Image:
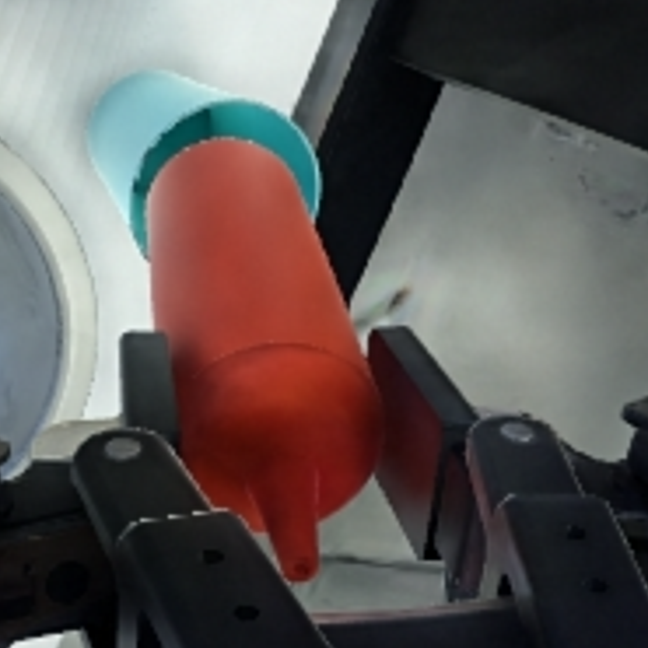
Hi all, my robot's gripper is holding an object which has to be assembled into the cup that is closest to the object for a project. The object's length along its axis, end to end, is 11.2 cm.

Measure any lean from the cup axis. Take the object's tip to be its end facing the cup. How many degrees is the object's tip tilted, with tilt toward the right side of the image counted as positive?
14°

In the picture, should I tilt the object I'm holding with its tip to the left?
Yes

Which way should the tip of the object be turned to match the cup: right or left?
Left

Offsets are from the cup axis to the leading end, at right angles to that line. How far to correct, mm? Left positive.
-8.2 mm

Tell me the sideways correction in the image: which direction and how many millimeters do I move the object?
Right, 8.2 mm

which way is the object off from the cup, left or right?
left

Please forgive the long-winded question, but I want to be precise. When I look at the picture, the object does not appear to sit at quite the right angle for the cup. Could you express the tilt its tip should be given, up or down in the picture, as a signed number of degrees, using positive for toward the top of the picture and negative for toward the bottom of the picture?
-7°

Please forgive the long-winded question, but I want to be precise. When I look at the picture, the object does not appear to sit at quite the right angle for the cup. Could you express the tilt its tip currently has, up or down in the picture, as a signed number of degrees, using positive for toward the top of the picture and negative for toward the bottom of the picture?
+7°

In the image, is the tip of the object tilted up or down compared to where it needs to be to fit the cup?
up

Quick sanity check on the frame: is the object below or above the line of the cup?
Above
